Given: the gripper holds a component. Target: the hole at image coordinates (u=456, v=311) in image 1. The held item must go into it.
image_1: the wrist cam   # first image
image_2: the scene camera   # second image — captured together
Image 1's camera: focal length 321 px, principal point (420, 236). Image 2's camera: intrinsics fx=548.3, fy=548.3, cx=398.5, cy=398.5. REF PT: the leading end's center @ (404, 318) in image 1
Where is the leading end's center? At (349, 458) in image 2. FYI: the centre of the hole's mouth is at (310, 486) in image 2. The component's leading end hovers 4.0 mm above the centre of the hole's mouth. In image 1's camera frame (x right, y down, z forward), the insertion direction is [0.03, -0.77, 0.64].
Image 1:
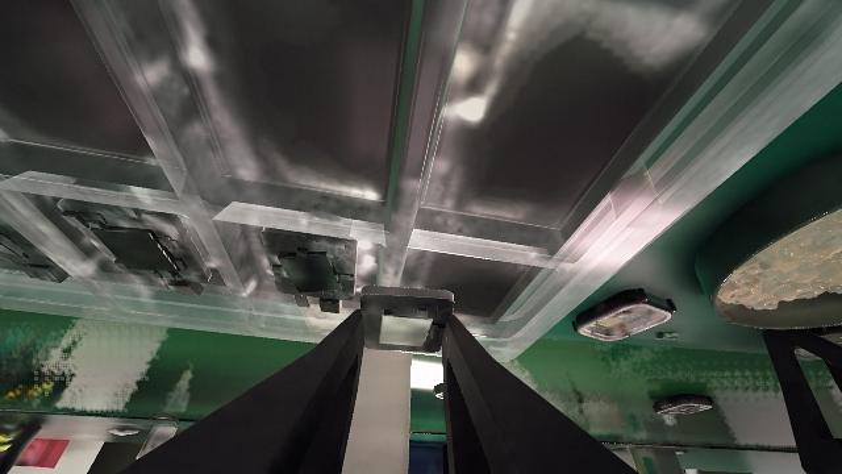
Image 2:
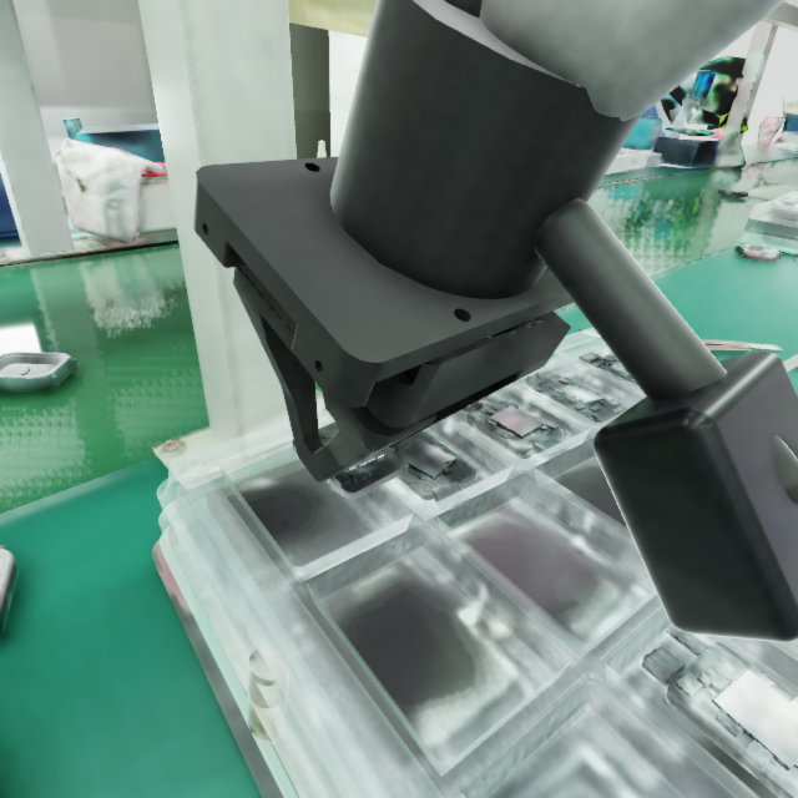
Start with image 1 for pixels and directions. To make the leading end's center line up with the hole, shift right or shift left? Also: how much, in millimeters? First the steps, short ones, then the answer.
Leading end at (404, 318), hole at (456, 311)
Gap along the axis ≈ 4.0 mm
Pushed straight in, it lands at (405, 308)
Its miss has a component of 51.2 px left
Scale that way ≈ 2.8 px/mm
Offset = 51.2 / 2.8 = 18.3 mm
Final answer: right, 18.3 mm
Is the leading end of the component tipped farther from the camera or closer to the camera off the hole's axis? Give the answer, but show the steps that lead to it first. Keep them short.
If it were straight, the component would be seen about 64° from end-on
It's seen about 61° from end-on
Its back end leans 64 - 61 = 3° closer to the camera, so its leading end points farther from the camera
Final answer: farther
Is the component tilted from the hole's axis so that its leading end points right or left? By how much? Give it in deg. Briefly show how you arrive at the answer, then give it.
Leading end at (404, 318)
10 mm back along its center line: (403, 346)
If it were straight, that would be at (403, 347)
The difference has a component of 0.5 px right
At about 3.04 px/mm, that's 0.5 / 3.04 = 0.2 mm
Its back end leans asin(0.2 / 10) = 1° that way, so its leading end points left
Final answer: left, 1 deg
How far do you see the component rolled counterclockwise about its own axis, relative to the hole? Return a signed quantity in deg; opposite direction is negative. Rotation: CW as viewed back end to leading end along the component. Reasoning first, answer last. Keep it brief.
Across its leading end, its midline runs from (363, 316) to (446, 321)
Matched to the hole, that would run from (363, 314) to (445, 323)
So it's rolled about 6° counterclockwise
Final answer: 6
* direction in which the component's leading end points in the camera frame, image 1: [0.02, -0.72, 0.69]
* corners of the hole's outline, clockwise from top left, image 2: (217, 463), (321, 428), (413, 512), (294, 568)
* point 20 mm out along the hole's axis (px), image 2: (308, 441)
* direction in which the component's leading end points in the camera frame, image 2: [-0.08, 0.84, 0.54]
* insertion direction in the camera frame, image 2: [-0.04, 0.87, 0.50]
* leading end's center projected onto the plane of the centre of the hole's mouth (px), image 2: (349, 466)
